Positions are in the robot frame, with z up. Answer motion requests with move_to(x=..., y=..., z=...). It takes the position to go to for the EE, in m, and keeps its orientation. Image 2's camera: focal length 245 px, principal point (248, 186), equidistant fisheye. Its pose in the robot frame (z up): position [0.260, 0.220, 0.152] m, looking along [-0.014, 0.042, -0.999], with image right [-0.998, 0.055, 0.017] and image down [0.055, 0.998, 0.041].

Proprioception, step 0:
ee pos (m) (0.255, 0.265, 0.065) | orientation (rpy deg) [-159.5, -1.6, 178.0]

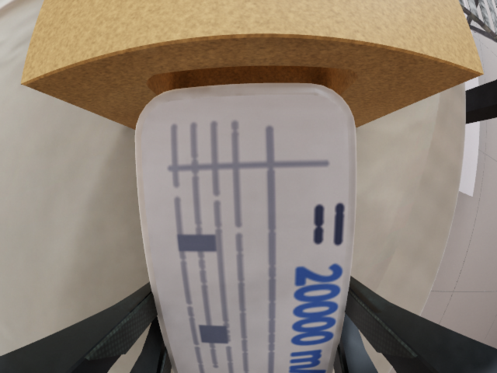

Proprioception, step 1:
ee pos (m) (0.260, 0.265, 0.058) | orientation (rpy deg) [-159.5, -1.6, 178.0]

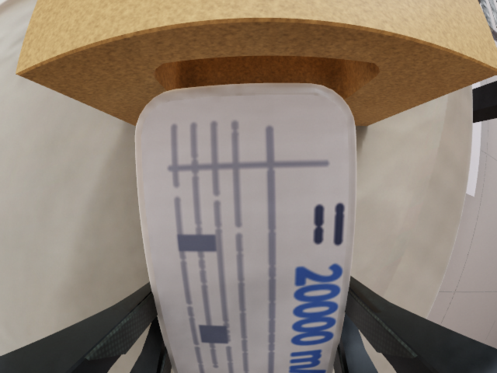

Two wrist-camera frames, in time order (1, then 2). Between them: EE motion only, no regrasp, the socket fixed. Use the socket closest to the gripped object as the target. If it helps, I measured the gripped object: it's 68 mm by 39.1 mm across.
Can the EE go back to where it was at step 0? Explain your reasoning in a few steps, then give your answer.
Now at (0.260, 0.265, 0.058)
Move by (-0.005, 0.000, 0.007)
x: 0.260 - 0.005 = 0.255
y: 0.265 + 0.000 = 0.265
z: 0.058 + 0.007 = 0.065
So: move_to(x=0.255, y=0.265, z=0.065)
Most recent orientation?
[-159.5, -1.6, 178.0]
